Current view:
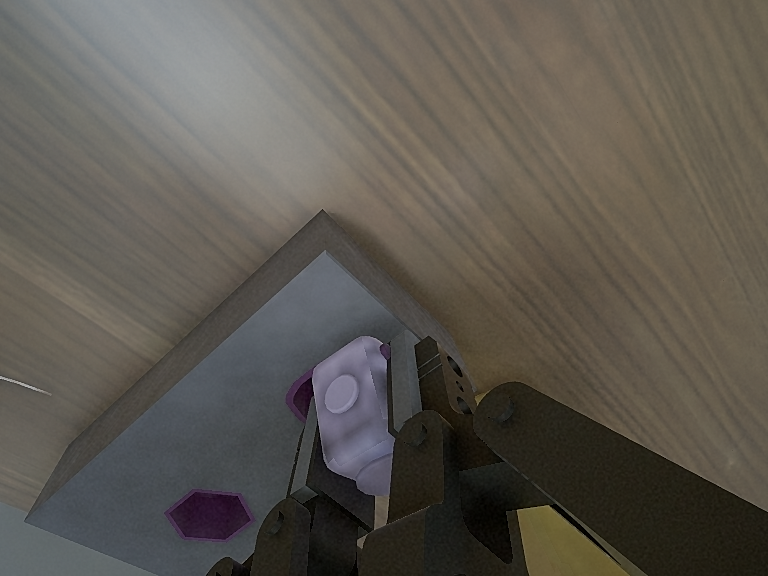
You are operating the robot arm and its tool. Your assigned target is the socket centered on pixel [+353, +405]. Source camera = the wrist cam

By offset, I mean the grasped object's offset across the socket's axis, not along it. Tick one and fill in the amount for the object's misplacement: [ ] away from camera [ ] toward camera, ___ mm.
Toward camera, 26 mm

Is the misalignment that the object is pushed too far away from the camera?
No

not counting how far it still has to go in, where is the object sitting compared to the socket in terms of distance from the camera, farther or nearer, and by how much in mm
nearer, 26 mm

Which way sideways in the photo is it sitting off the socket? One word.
right

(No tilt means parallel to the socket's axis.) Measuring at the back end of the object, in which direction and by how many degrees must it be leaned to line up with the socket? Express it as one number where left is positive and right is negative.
+3°

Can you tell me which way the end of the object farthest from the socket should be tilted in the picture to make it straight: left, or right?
Left

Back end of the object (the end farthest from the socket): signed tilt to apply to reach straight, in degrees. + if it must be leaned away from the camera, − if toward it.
-13°

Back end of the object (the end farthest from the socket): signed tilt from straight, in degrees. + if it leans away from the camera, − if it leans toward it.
13°
